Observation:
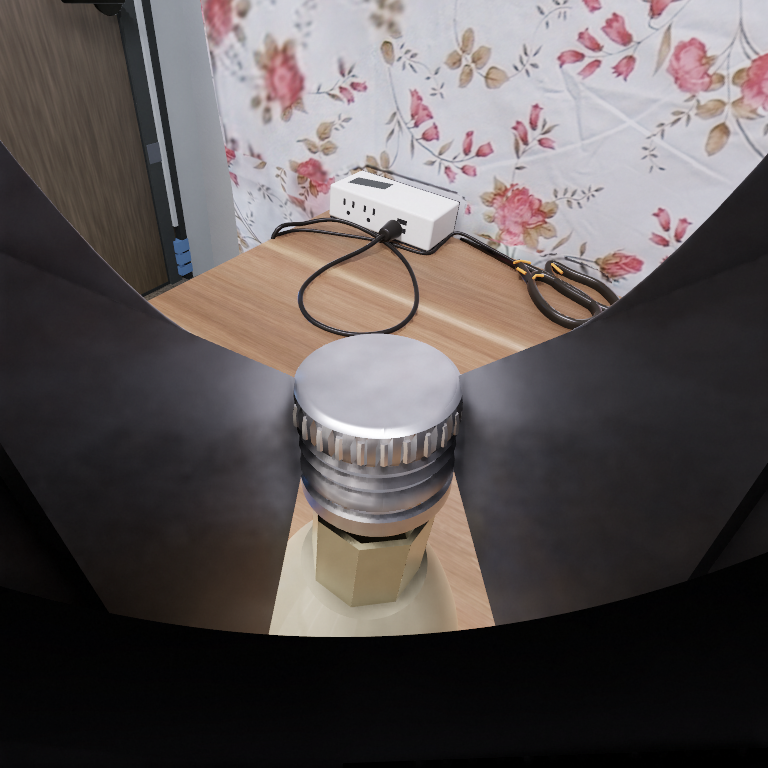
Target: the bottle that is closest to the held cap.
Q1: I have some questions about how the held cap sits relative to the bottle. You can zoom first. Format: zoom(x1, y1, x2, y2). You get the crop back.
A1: zoom(210, 250, 520, 560)
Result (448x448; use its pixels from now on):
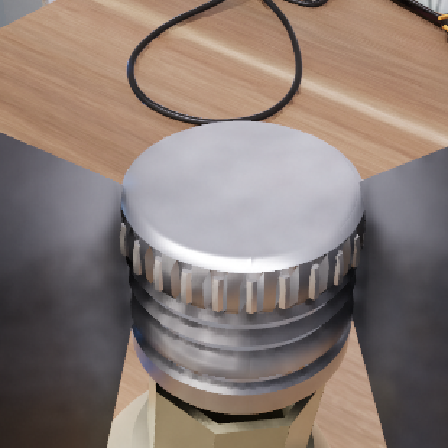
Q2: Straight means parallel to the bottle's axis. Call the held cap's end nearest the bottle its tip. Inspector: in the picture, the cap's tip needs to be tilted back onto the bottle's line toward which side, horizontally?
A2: Left
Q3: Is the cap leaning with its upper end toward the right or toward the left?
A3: Its upper end is leaning toward the left.
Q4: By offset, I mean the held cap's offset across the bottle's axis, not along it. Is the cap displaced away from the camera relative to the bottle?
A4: Yes
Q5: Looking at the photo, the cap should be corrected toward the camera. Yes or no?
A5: Yes
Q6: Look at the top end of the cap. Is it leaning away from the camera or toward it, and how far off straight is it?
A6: Away from the camera, 3 degrees
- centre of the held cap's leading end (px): (241, 328)
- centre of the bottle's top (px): (238, 354)
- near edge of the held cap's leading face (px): (225, 419)
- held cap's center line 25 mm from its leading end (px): (242, 203)
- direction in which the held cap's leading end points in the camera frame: [-0.02, 0.79, 0.62]
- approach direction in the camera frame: [-0.11, 0.75, 0.66]
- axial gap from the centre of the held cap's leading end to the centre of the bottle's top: 1.9 mm
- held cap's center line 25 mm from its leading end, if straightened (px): (259, 211)
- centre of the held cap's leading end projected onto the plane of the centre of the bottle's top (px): (239, 336)
